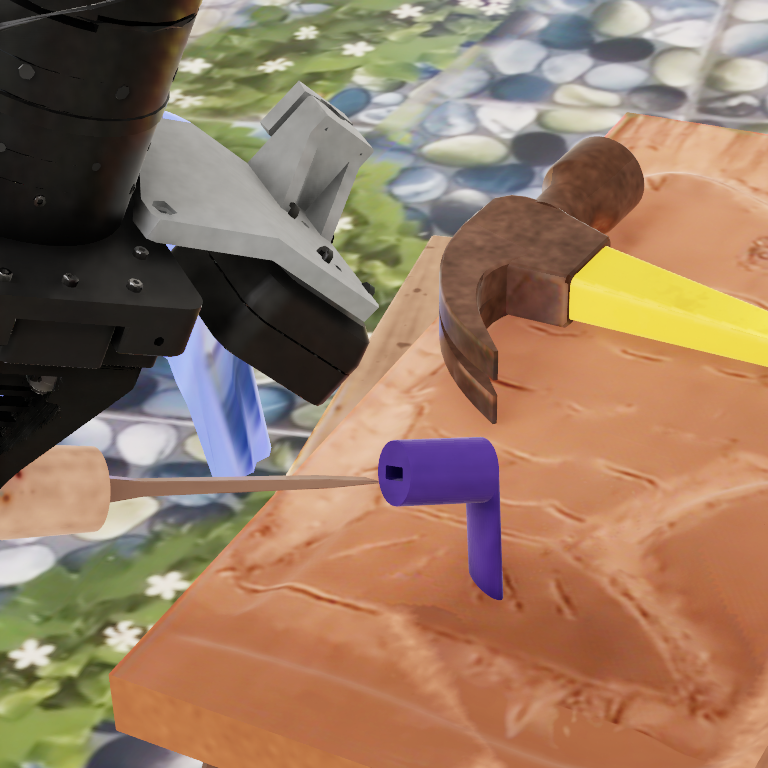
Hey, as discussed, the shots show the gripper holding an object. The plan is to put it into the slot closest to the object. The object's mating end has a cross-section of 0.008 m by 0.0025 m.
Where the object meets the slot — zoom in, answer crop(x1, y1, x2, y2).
crop(260, 400, 460, 600)
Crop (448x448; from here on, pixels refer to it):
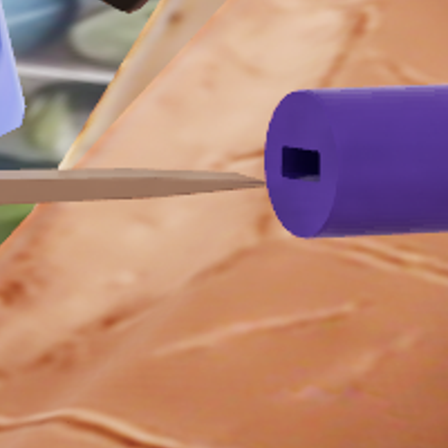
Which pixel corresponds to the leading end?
(249, 179)
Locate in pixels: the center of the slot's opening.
(300, 164)
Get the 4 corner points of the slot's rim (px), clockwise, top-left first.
(281, 145), (320, 151), (319, 182), (281, 176)
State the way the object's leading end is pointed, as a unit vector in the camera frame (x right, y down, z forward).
[0.87, -0.01, 0.50]
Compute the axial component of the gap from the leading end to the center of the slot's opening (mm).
5 mm
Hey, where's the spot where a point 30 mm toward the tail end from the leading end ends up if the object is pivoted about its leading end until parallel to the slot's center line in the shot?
(28, 188)
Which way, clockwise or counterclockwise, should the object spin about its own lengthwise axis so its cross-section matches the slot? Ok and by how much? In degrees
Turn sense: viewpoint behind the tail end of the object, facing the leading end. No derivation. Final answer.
Counterclockwise, 4°
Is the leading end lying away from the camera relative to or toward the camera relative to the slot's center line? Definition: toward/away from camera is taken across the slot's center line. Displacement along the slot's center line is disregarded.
Away
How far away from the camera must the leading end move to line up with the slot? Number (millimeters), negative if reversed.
-4
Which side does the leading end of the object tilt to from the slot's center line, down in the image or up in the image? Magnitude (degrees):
Down, 1°
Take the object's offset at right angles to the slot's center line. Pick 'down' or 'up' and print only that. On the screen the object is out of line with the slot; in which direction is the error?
down
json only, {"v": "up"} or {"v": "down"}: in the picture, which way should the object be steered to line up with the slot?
{"v": "up"}
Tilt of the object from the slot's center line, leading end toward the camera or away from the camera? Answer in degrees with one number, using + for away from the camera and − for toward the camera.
0
